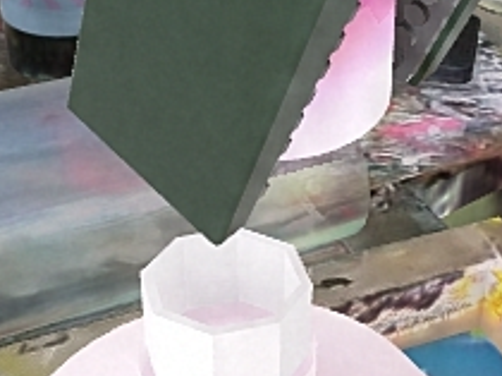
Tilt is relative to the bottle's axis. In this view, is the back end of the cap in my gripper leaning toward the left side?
Yes

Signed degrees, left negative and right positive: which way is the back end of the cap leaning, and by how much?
-2°

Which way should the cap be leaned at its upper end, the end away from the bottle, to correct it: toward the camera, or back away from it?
Back away from it

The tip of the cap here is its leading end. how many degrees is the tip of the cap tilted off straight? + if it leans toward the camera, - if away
-5°

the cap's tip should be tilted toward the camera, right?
yes

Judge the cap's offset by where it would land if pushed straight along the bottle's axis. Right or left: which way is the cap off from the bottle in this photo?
It's off to the right.

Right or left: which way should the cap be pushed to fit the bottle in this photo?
It should be pushed to the left.
